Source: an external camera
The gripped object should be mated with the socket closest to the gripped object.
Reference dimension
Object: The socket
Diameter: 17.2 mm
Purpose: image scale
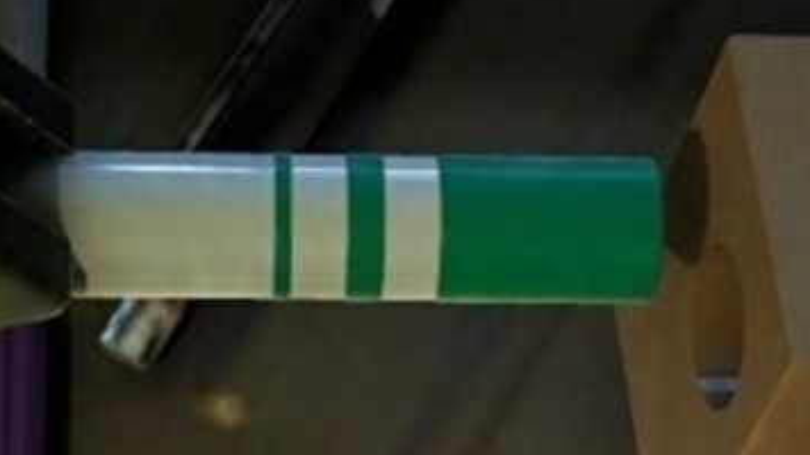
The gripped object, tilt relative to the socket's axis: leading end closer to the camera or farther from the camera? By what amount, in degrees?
Closer, 8°
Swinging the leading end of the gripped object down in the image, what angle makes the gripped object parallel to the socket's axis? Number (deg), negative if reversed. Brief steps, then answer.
Leading end at (652, 231)
50 mm back along its center line: (148, 224)
If it were straight, that would be at (152, 228)
The difference has a component of 4.5 px up in the image
At about 10.33 px/mm, that's 4.5 / 10.33 = 0.4 mm
Its tail end leans asin(0.4 / 50) = 0° that way
Answer: 0
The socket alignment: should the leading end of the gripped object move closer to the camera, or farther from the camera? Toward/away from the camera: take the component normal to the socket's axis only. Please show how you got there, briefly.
Leading end at (652, 231), socket at (717, 327)
Gap along the axis ≈ 7.8 mm
Pushed straight in, it lands at (726, 231)
Its miss has a component of 8.4 px closer to the camera
Scale that way ≈ 3.07 px/mm
Offset = 8.4 / 3.07 = 2.7 mm
Answer: Farther
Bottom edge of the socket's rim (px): (717, 412)
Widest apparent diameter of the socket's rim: 168 px
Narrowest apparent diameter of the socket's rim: 52 px
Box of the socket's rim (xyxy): [692, 243, 744, 411]
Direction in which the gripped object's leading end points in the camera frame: [0.99, 0.01, 0.11]
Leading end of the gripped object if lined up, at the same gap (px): (644, 327)
